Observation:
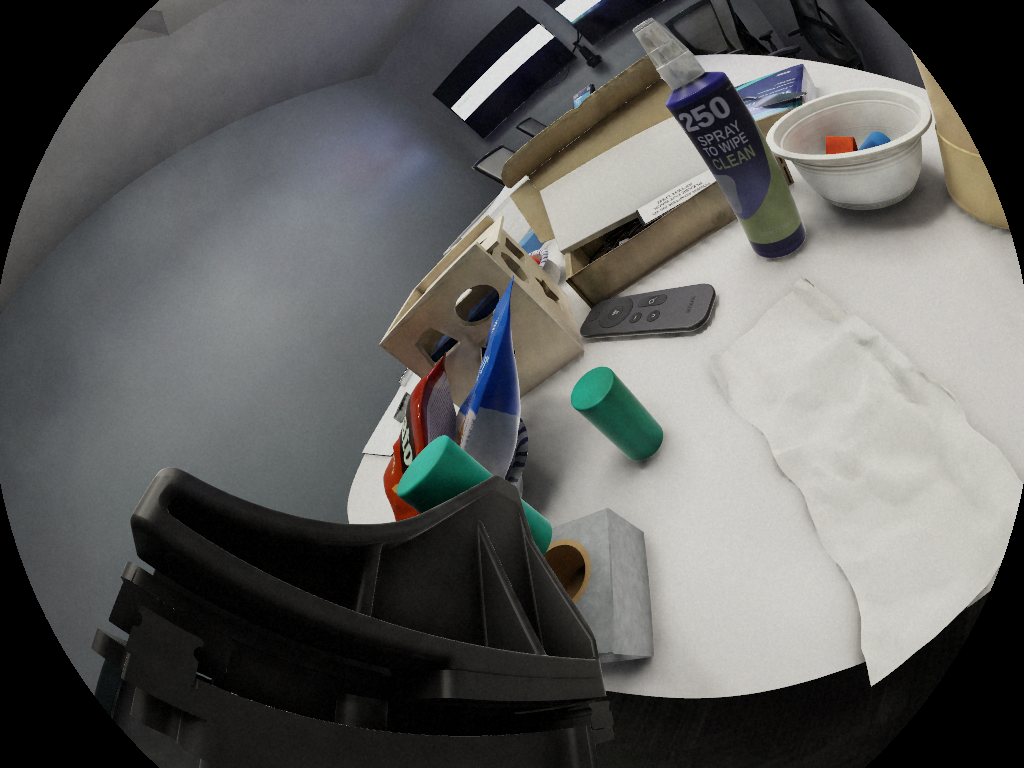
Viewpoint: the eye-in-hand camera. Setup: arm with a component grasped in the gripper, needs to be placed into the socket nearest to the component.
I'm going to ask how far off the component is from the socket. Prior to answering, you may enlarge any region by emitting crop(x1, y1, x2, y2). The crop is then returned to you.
crop(330, 350, 660, 680)
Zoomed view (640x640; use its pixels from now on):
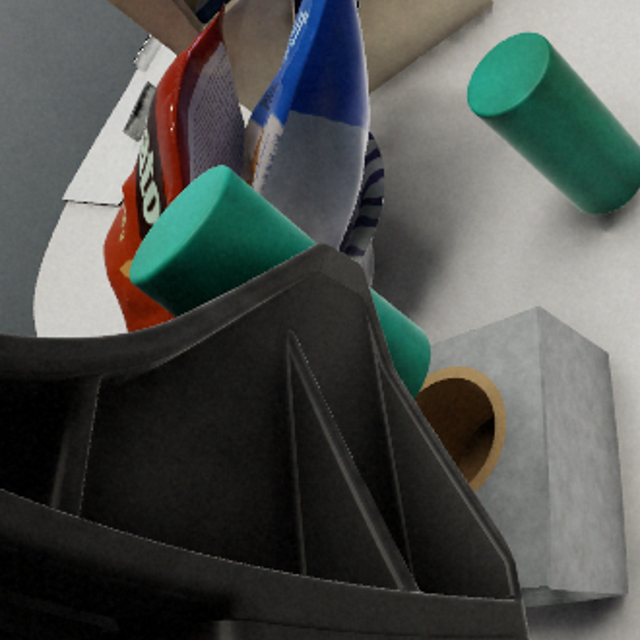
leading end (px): x=381, y=380
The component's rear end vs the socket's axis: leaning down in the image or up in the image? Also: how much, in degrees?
up, 8°
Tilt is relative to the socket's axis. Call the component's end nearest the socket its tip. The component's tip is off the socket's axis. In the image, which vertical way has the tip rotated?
Down
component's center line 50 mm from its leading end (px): x=212, y=252
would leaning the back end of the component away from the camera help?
no
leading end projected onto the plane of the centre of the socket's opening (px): x=454, y=413
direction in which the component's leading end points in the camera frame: [0.68, 0.68, 0.27]
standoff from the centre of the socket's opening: 27 mm
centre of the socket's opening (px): x=440, y=437
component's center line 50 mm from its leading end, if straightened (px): x=203, y=287
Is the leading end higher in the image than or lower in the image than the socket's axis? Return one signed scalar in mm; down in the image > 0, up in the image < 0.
-7
